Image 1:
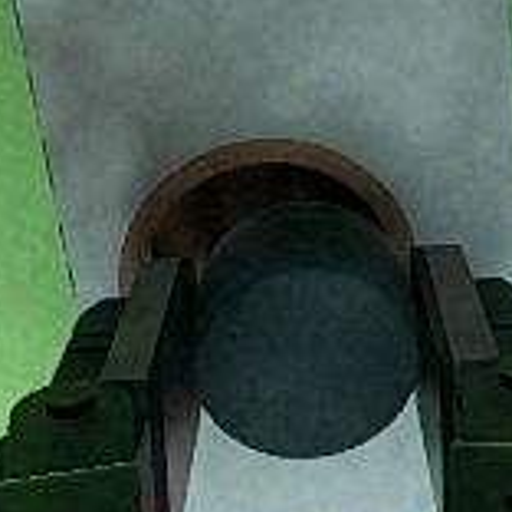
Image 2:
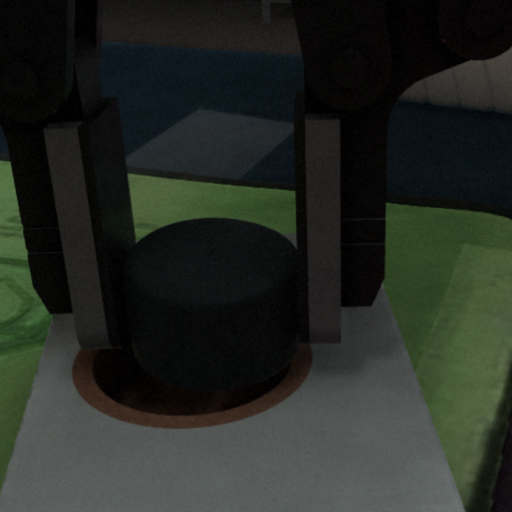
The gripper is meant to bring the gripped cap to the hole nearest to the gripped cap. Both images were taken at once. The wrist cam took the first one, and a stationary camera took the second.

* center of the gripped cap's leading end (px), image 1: [304, 292]
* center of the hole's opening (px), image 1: [270, 278]
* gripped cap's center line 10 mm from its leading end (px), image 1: [306, 334]
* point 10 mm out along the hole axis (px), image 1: [270, 314]
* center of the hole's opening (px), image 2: [193, 357]
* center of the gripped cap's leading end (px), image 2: [218, 342]
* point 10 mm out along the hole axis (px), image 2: [189, 308]
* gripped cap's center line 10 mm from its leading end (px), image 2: [214, 293]
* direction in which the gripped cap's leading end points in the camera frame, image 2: [0.03, 0.83, 0.55]
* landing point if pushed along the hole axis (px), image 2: [219, 359]
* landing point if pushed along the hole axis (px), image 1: [303, 280]

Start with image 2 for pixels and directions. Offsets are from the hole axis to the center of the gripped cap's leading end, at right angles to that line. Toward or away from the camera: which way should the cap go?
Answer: Away from the camera

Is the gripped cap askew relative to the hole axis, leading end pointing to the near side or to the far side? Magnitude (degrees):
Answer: 4° to the far side

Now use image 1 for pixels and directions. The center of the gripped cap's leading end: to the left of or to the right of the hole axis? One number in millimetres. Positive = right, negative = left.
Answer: 4.7

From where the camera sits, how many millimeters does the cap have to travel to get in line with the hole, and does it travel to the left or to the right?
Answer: 4.7 mm, to the left
